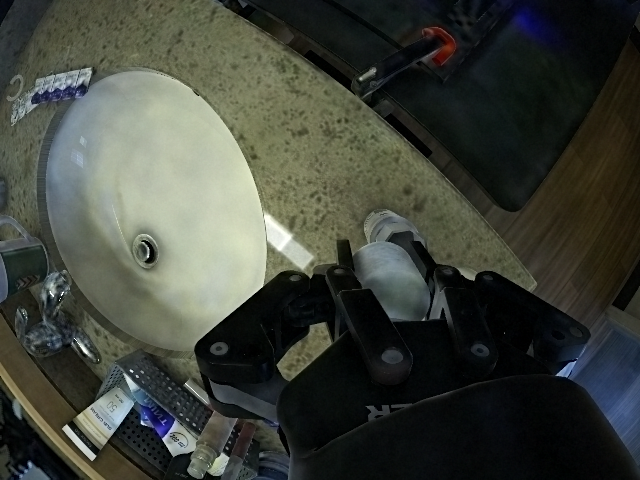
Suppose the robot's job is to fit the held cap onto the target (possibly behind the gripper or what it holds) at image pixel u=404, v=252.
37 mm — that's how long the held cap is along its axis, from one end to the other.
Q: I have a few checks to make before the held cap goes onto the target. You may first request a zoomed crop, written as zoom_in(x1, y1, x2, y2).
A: zoom_in(290, 160, 470, 340)
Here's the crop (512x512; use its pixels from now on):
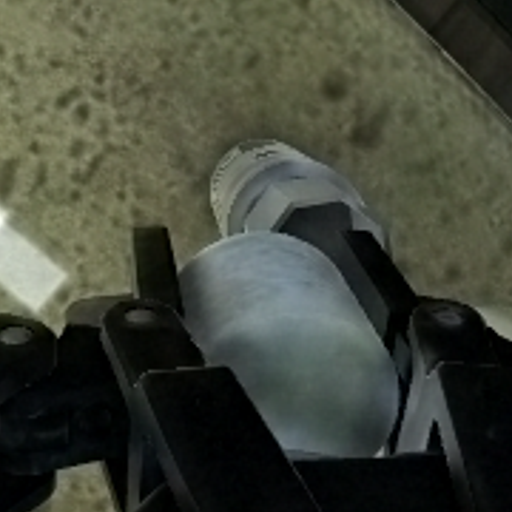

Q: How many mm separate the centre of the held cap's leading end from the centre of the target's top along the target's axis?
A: 16 mm

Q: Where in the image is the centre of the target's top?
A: (327, 263)

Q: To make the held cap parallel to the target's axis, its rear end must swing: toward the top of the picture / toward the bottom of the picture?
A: up

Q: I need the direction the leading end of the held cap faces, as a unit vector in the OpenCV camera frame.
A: [0.03, -0.33, 0.94]

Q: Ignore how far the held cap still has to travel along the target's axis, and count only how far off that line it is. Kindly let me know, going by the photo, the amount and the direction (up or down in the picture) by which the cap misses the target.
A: Down, 6 mm

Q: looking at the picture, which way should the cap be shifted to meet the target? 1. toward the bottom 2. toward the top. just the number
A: 2

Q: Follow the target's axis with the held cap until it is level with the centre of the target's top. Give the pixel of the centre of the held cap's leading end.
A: (248, 293)

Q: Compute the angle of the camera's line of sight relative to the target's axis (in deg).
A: 16°

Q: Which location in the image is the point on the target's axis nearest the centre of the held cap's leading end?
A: (342, 281)

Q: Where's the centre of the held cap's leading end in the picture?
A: (256, 313)

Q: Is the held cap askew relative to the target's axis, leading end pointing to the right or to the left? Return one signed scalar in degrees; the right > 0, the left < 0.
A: -3

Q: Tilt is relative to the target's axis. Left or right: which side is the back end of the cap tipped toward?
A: Right
